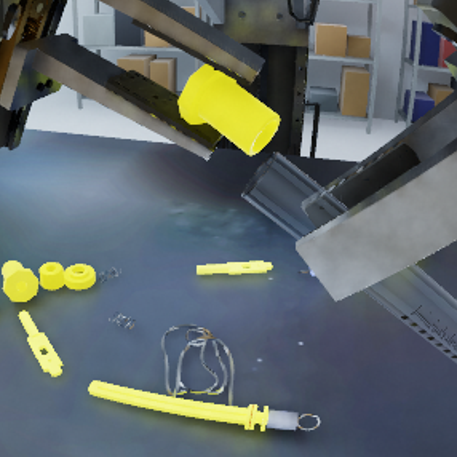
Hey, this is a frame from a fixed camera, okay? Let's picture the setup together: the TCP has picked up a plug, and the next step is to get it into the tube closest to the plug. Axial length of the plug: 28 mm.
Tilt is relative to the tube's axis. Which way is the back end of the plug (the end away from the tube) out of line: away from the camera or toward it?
Away from the camera
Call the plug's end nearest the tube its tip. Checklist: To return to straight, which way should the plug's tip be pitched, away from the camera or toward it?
The tip should be pitched 22° away from the camera.
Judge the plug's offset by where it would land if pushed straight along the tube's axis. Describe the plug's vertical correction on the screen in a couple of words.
Move it down
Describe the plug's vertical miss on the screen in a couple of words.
Too far up
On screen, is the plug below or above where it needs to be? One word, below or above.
above
